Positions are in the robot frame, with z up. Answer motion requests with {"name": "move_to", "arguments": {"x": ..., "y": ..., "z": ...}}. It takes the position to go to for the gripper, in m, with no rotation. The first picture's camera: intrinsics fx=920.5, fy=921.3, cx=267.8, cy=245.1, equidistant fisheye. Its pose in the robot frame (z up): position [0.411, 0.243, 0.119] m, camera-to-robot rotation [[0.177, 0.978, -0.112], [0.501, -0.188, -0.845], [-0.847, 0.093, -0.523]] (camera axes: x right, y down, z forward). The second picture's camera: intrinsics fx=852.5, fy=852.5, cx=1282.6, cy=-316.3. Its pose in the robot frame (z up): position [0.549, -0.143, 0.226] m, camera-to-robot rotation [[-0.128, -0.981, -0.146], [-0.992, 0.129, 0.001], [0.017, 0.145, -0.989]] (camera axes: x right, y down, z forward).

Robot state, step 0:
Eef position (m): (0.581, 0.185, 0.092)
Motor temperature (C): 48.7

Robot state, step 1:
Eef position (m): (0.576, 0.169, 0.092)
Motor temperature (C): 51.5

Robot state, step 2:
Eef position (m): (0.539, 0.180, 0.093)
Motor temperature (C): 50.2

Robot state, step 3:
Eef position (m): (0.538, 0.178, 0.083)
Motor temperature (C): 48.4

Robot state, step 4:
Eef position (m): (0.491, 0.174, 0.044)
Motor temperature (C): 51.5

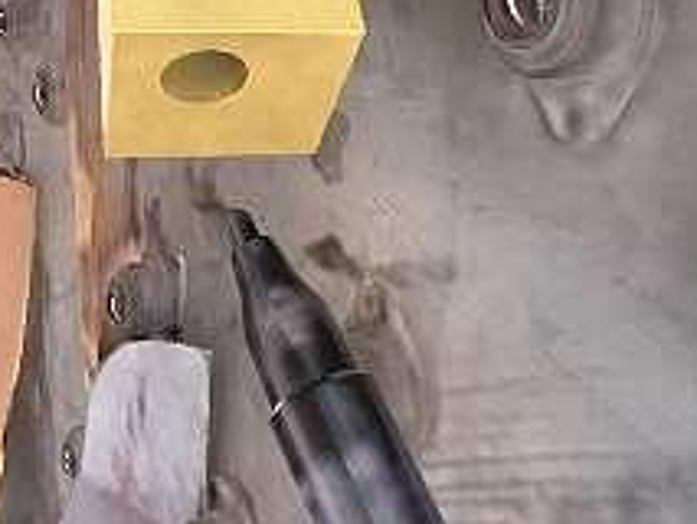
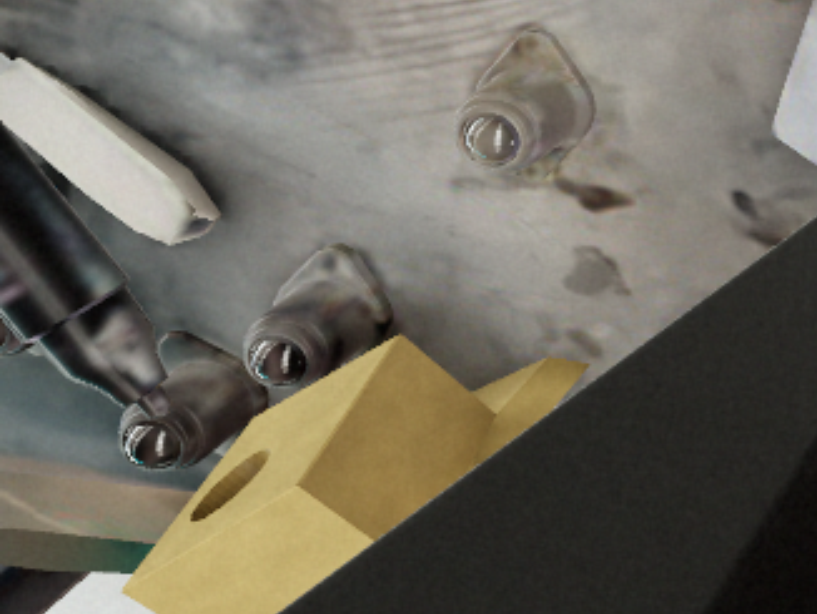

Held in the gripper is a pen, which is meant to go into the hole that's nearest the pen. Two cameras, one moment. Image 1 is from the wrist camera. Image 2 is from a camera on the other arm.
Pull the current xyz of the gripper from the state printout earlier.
(0.491, 0.174, 0.044)

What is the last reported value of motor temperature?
51.5 C

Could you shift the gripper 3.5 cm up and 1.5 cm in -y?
{"name": "move_to", "arguments": {"x": 0.491, "y": 0.159, "z": 0.079}}
